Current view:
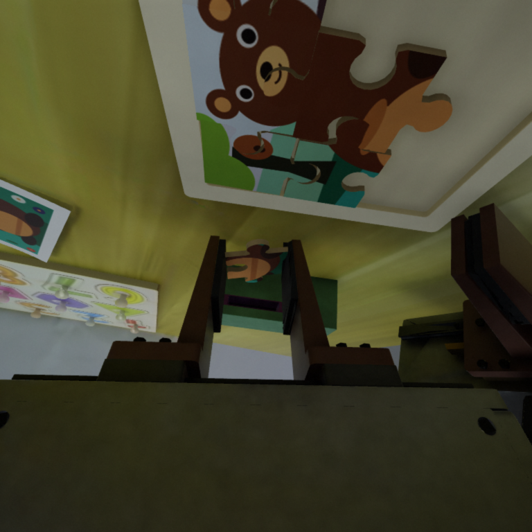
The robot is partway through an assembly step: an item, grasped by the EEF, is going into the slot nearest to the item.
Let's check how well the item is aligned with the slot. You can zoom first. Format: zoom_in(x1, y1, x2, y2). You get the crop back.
zoom_in(170, 220, 300, 350)
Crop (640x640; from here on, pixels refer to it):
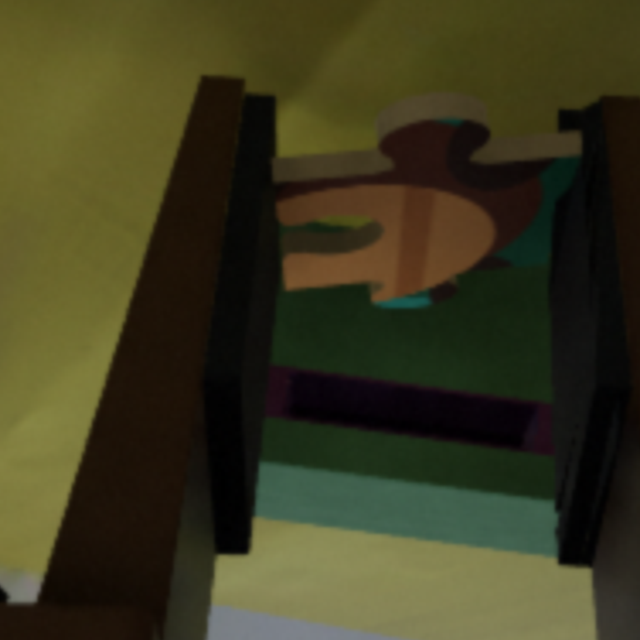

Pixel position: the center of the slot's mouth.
(412,410)

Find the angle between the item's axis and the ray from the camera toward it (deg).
19.5

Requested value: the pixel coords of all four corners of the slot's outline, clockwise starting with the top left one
(290,370), (538,405), (534,449), (282,414)

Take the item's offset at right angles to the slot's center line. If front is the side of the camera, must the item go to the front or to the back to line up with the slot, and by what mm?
To the front, 7.2 mm.

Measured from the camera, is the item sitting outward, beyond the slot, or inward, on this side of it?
Outward

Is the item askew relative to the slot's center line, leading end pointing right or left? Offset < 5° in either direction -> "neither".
neither

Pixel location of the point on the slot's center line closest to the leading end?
(423,359)

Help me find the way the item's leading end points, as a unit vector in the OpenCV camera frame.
[-0.08, 0.38, 0.92]

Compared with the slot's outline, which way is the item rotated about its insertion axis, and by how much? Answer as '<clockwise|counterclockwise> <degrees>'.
counterclockwise 14.2

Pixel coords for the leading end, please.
(411,297)

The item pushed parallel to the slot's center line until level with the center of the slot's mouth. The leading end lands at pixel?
(401,353)

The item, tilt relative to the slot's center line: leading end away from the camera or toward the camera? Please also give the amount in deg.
1.3° away

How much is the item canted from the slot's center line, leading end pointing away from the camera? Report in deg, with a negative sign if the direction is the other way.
1.3

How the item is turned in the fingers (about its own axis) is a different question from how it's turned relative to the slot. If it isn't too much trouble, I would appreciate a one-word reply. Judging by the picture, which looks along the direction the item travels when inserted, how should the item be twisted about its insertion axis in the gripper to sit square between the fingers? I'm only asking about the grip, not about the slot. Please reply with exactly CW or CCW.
CW

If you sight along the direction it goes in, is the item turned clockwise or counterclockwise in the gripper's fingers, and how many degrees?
Counterclockwise, 8.6 degrees
